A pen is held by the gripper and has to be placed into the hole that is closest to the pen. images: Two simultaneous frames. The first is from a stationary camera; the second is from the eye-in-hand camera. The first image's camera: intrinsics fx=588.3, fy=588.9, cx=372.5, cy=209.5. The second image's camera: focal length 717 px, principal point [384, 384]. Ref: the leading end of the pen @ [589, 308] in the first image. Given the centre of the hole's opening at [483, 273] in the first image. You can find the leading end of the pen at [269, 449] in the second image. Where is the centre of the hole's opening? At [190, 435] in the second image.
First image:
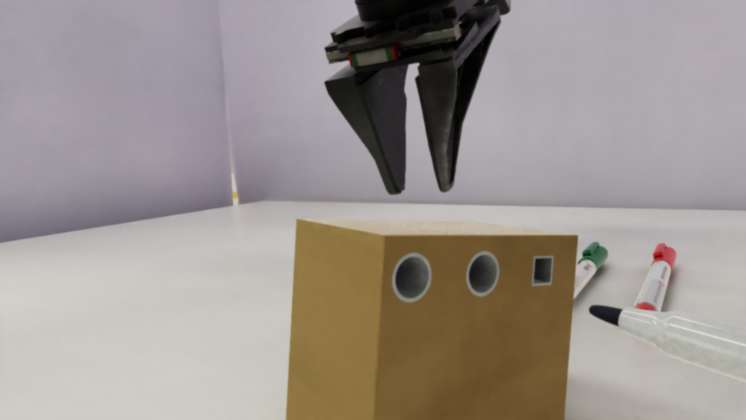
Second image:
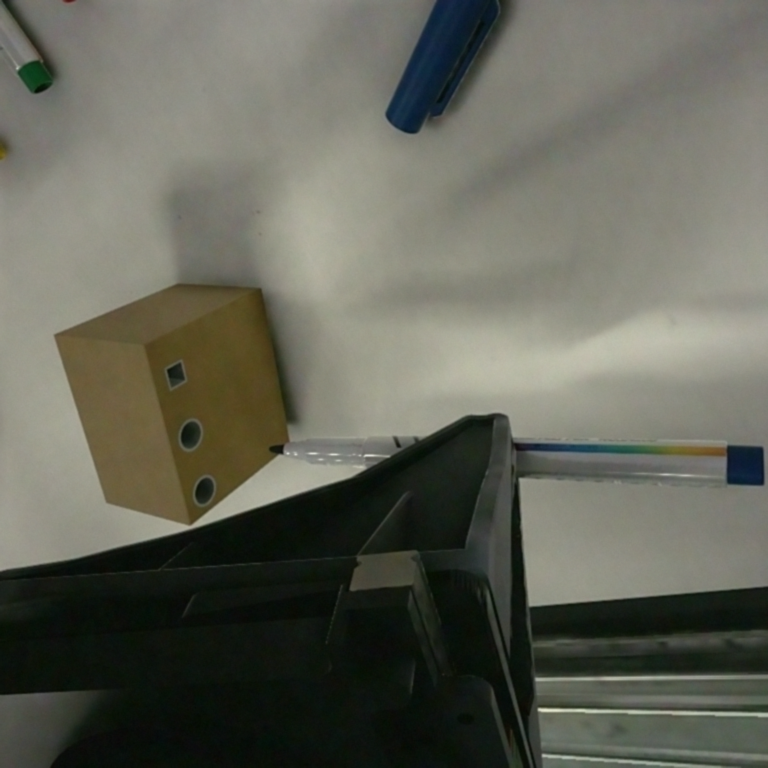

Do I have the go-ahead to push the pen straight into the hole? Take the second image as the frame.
No. Swing the pen's tail end 7 degrees down in the image, pivoting on its leading end. Move the pen 2 mm towards the camera. Then guide it straight in.

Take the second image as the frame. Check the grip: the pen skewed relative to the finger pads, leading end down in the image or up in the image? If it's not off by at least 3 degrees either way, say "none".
none
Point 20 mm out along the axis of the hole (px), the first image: [549, 289]
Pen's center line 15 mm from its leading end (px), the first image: [666, 331]
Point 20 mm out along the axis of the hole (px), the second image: [237, 444]
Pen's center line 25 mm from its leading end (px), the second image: [337, 451]
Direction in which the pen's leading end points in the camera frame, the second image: [-0.88, 0.02, 0.47]
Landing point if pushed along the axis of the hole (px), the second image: [195, 435]
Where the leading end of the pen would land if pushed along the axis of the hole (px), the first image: [479, 281]

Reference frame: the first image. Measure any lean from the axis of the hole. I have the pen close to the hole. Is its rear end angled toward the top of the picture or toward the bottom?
Bottom

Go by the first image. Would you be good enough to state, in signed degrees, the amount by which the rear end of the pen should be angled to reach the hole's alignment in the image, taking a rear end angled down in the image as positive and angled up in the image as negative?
-2°
